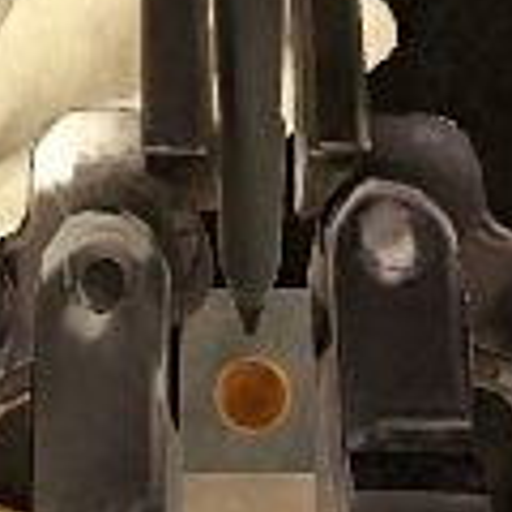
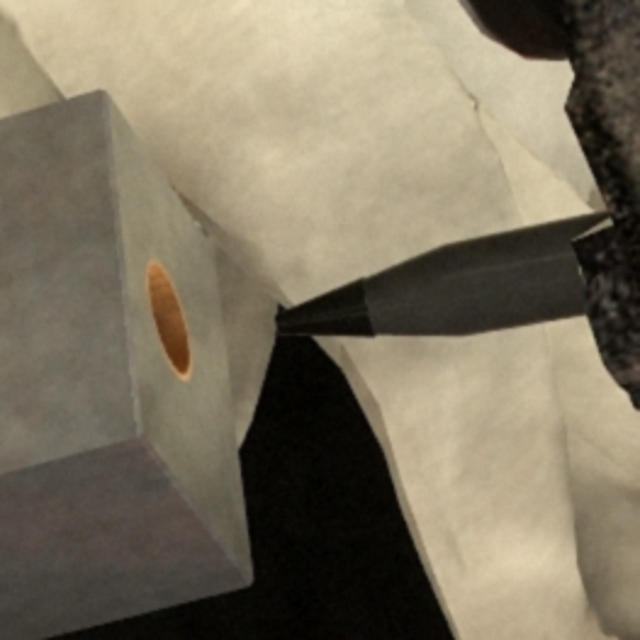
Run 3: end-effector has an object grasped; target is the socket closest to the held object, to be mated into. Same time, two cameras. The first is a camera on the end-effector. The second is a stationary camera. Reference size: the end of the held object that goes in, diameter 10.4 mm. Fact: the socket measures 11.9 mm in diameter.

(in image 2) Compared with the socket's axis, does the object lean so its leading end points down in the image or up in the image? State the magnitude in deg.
Up, 5 deg
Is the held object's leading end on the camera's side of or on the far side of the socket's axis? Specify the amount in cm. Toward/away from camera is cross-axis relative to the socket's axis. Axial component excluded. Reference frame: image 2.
Far side, 0.57 cm
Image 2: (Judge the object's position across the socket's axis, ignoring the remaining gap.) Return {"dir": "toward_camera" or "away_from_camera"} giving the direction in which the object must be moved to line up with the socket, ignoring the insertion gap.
{"dir": "toward_camera"}
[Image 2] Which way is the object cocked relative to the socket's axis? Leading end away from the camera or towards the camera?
Towards
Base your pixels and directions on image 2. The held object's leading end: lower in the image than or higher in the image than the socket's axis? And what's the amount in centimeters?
Lower, 0.36 cm
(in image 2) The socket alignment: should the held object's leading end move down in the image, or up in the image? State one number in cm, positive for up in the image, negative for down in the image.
+0.36
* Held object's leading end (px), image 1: (250, 330)
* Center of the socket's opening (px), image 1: (252, 394)
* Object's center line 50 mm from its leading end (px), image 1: (249, 121)
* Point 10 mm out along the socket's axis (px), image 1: (252, 367)
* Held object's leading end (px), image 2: (276, 324)
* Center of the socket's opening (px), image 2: (169, 319)
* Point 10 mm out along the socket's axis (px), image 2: (258, 294)
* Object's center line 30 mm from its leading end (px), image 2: (558, 270)
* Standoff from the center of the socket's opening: 0.97 cm
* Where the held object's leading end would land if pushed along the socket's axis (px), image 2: (190, 348)
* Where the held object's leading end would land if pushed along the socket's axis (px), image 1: (250, 357)
